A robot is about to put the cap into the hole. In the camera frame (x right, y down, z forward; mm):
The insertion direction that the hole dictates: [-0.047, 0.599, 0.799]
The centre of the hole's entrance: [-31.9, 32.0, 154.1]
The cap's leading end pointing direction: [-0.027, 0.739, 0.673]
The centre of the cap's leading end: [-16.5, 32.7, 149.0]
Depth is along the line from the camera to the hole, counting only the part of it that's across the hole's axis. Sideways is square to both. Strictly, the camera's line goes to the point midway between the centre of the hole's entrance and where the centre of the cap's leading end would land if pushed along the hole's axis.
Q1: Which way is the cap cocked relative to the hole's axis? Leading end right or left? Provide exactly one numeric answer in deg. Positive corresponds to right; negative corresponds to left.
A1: -1.7
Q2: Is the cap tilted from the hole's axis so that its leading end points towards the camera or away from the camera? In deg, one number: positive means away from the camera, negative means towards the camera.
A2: -10.7
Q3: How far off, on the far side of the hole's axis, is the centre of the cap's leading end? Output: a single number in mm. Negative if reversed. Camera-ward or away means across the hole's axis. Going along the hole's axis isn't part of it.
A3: -7
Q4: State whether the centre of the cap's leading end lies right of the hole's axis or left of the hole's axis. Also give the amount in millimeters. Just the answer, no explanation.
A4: Right, 14 mm
